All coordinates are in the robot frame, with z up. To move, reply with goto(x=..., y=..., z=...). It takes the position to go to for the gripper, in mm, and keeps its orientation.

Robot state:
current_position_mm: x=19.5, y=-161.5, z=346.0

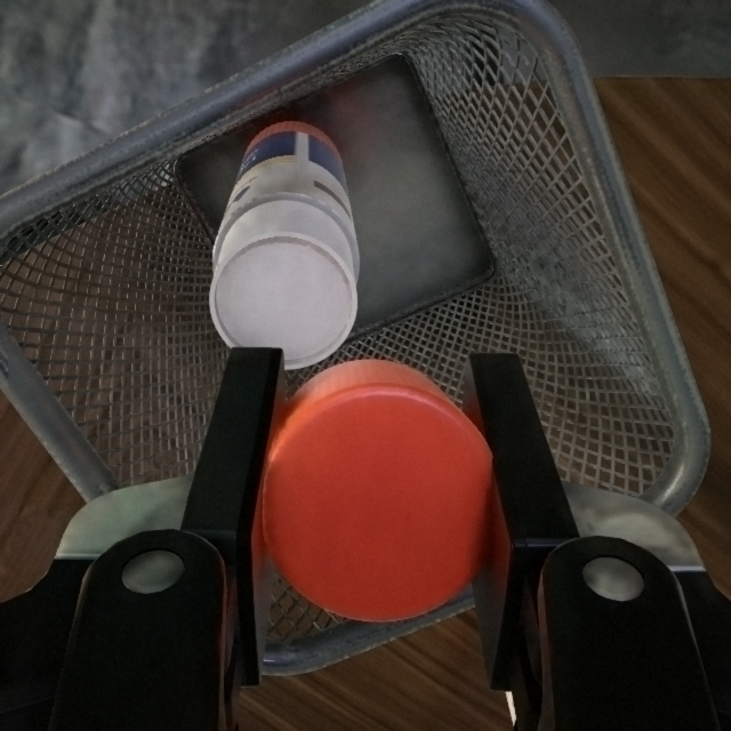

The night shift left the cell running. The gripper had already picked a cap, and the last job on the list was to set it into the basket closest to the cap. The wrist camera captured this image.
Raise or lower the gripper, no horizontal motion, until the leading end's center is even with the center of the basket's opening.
goto(x=19.5, y=-161.5, z=325.8)

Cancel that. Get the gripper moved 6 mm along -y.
goto(x=19.5, y=-167.5, z=346.0)
